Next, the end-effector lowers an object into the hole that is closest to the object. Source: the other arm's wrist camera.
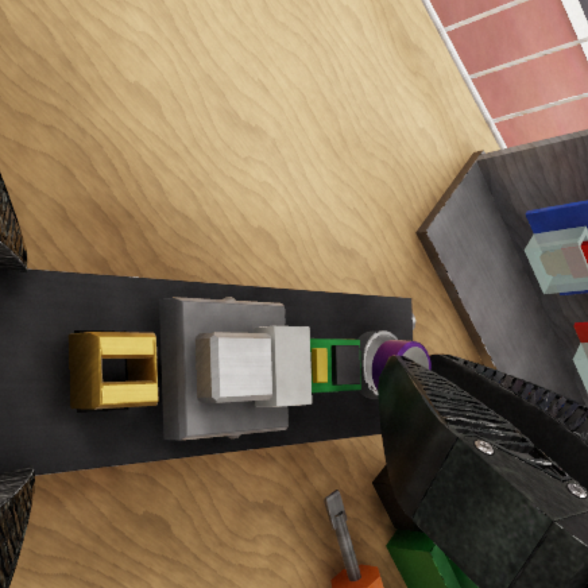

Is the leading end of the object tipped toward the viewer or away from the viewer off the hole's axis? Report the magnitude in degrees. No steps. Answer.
away, 3 degrees
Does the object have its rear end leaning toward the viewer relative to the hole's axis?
yes
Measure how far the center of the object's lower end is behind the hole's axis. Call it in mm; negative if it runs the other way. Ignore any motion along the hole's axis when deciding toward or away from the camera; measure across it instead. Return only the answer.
-12.2
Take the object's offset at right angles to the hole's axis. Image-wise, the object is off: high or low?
Low
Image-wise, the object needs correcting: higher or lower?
Higher
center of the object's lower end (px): (389, 368)
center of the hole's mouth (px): (385, 364)
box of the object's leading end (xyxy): [370, 339, 408, 396]
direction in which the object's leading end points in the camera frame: [-0.70, -0.09, 0.70]
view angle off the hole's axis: 51 degrees
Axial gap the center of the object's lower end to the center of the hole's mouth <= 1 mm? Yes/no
no
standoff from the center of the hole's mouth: 11.5 mm
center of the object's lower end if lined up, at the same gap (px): (412, 363)
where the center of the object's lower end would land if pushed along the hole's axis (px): (361, 369)
